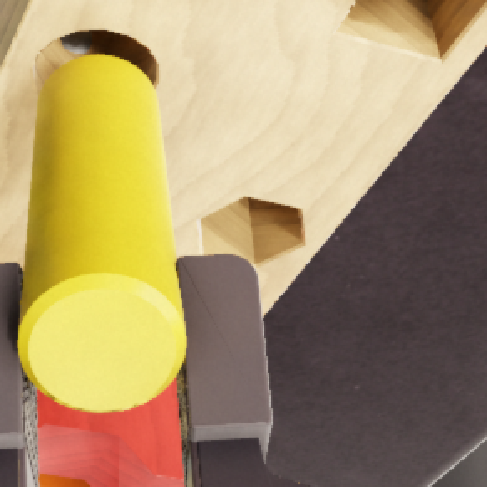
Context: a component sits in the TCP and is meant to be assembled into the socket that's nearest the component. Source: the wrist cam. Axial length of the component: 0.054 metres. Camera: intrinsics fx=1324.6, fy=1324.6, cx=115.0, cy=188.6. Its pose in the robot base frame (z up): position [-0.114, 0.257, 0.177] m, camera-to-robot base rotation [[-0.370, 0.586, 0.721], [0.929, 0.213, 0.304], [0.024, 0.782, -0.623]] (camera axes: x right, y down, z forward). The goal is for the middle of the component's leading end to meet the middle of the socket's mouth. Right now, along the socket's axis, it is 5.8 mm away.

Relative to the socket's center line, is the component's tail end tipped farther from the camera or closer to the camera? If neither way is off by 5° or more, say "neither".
closer
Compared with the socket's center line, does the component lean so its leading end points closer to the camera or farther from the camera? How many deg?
farther, 24°
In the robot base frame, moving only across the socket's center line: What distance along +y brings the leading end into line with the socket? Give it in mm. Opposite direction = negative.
-0.2
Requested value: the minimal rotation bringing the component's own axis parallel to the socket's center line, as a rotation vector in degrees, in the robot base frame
[-9, 22, 0]
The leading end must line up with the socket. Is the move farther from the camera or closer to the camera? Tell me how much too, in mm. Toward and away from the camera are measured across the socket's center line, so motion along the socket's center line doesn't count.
farther, 0.1 mm
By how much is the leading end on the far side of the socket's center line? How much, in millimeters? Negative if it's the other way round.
-0.1
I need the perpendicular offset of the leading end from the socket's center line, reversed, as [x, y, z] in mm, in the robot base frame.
[0.2, -0.2, 0.0]
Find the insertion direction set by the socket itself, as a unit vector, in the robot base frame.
[0.00, 0.00, -1.00]
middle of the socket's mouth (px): [95, 76]
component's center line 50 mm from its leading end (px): [101, 327]
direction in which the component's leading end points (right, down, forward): [-0.02, -0.47, 0.88]
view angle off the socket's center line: 47°
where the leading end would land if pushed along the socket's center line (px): [97, 75]
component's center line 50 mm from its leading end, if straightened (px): [105, 464]
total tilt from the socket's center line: 24°
